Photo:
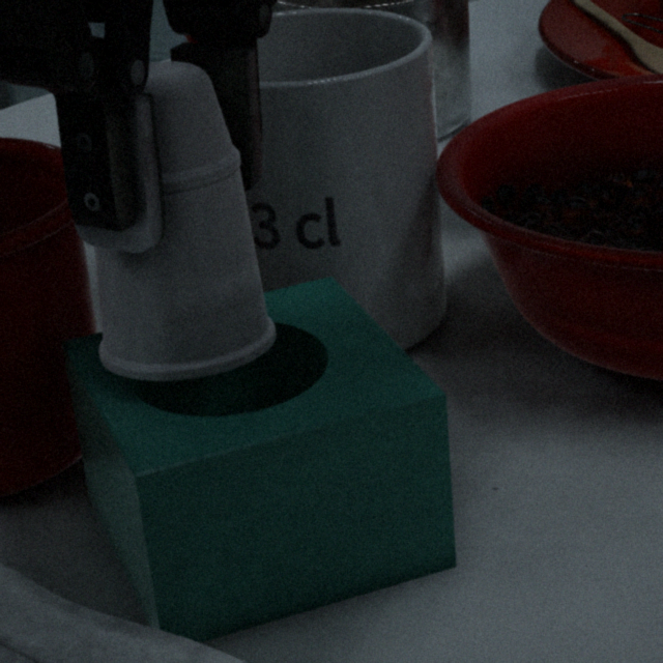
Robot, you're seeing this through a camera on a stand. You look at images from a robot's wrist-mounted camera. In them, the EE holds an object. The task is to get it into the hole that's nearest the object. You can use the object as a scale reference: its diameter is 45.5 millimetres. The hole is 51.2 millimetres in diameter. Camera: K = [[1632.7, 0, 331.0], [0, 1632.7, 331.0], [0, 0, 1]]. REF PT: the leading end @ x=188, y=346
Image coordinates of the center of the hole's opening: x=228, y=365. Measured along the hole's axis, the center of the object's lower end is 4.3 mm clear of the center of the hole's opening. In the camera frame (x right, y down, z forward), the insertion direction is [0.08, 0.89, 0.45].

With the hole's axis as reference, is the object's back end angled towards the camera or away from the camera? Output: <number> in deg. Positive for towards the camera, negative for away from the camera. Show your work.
Leading end at x=188, y=346
50 mm back along its center line: x=161, y=159
If it were straight, that would be at x=163, y=165
The difference has a component of 7.3 px away from the camera
At about 1.44 px/mm, that's 7.3 / 1.44 = 5.1 mm
Its back end leans asin(5.1 / 50) = 6° that way, so its leading end points towards the camera
So: -6
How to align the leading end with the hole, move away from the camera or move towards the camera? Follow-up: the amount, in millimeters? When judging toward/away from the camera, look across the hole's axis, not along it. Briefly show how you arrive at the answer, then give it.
Leading end at x=188, y=346, hole at x=228, y=365
Gap along the axis ≈ 4.3 mm
Pushed straight in, it lands at x=190, y=360
Its miss has a component of 10.1 px away from the camera
Scale that way ≈ 1.8 px/mm
Offset = 10.1 / 1.8 = 5.6 mm
So: 5.6 mm towards
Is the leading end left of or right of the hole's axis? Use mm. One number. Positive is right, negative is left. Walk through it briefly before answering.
Leading end at x=188, y=346, hole at x=228, y=365
Gap along the axis ≈ 4.3 mm
Pushed straight in, it lands at x=190, y=360
Its miss has a component of 37.4 px left
Scale that way ≈ 3.89 px/mm
Offset = 37.4 / 3.89 = 9.6 mm
So: -9.6
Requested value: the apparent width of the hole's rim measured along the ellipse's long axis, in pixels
200
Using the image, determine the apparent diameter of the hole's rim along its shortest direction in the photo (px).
93
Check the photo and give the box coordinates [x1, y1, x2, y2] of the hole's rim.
[129, 320, 327, 416]
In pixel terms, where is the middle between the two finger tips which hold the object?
x=172, y=217
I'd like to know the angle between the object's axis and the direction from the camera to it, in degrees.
69
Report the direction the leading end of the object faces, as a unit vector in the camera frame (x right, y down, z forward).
[0.10, 0.93, 0.36]
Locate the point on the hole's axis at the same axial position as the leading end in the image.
x=226, y=351
